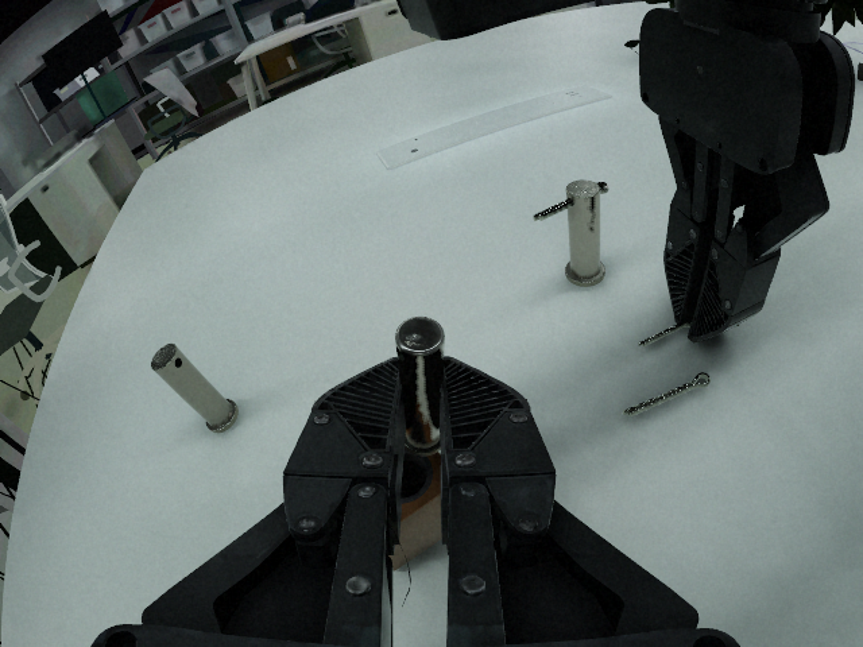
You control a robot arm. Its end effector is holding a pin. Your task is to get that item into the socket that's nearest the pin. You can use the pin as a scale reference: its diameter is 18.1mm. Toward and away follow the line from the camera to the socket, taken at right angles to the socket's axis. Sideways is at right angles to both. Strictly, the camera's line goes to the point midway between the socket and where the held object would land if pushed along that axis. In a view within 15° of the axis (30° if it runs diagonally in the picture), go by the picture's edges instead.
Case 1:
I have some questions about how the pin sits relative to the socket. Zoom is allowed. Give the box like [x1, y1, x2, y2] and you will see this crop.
[290, 290, 520, 520]
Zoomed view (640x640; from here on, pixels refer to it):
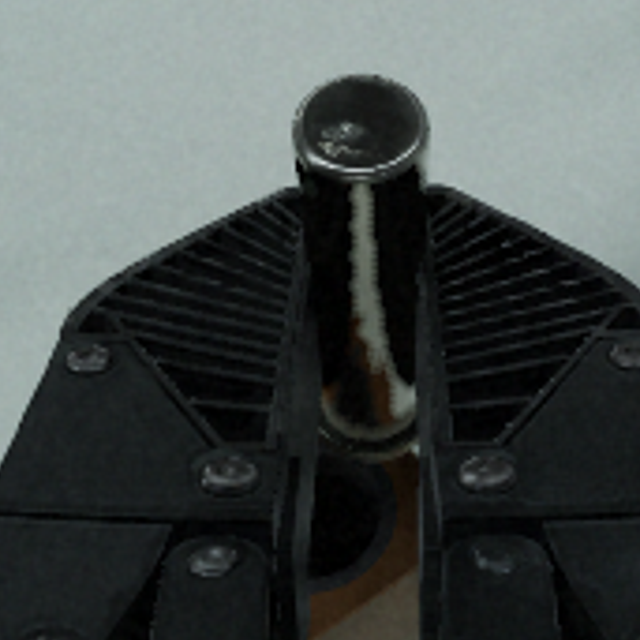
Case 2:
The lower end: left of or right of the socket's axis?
right
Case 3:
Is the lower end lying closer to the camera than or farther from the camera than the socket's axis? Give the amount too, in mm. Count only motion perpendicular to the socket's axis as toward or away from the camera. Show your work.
Lower end at (371, 406), socket at (314, 515)
Gap along the axis ≈ 6.5 mm
Pushed straight in, it lands at (382, 427)
Its miss has a component of 38.8 px farther from the camera
Scale that way ≈ 6.0 px/mm
Offset = 38.8 / 6.0 = 6.5 mm
So: farther, 6.5 mm
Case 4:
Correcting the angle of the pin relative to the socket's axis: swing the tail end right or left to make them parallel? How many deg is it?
left, 10 degrees
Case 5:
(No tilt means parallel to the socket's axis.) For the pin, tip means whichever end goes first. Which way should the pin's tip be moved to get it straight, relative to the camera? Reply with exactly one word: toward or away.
toward
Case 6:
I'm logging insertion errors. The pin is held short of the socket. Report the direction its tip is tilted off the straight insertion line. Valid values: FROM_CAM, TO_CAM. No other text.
FROM_CAM
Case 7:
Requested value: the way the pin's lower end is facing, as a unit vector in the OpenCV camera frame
[0.00, 0.65, 0.76]
